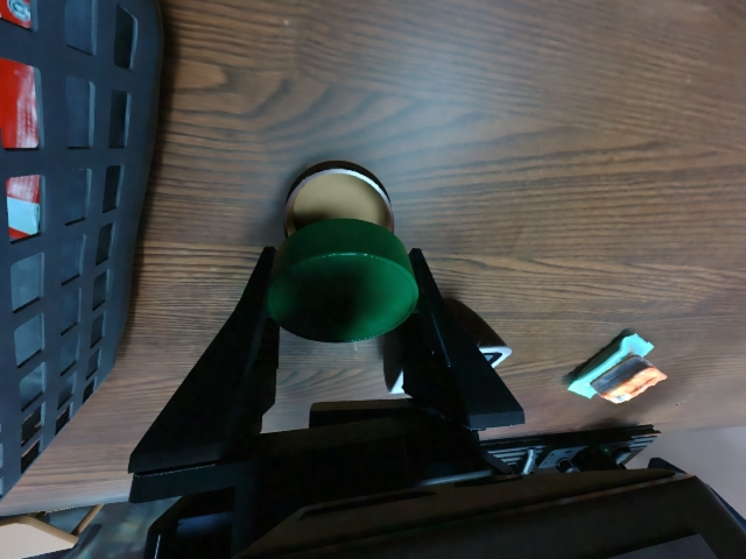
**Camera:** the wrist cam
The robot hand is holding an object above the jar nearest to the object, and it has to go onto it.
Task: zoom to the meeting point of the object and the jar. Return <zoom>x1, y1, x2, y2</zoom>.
<zoom>200, 100, 480, 380</zoom>
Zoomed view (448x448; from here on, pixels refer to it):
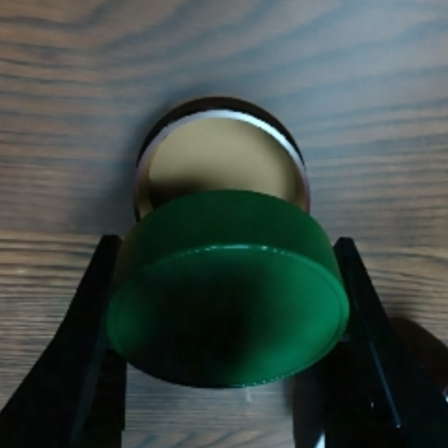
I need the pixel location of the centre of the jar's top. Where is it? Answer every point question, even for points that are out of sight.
(224,207)
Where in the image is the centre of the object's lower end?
(230,281)
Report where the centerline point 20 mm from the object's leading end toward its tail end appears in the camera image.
(233,332)
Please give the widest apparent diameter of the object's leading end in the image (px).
218 px
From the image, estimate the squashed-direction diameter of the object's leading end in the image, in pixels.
151 px
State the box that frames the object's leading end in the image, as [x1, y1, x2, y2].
[116, 189, 334, 341]
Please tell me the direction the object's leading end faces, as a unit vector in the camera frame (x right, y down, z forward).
[-0.12, -0.74, 0.66]
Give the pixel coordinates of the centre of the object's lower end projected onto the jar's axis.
(225,224)
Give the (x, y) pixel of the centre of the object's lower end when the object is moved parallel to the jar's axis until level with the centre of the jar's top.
(229,258)
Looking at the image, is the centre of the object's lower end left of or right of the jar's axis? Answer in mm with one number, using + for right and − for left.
0.5
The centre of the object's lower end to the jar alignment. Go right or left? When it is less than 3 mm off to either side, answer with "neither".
neither
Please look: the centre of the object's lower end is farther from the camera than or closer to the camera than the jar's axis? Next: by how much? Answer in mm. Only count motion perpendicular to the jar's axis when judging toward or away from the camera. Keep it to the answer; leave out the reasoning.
Farther, 18.6 mm
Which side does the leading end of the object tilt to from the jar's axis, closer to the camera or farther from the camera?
Closer
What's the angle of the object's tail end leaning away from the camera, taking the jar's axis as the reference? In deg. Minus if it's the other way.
20
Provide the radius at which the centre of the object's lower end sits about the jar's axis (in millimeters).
18.6 mm
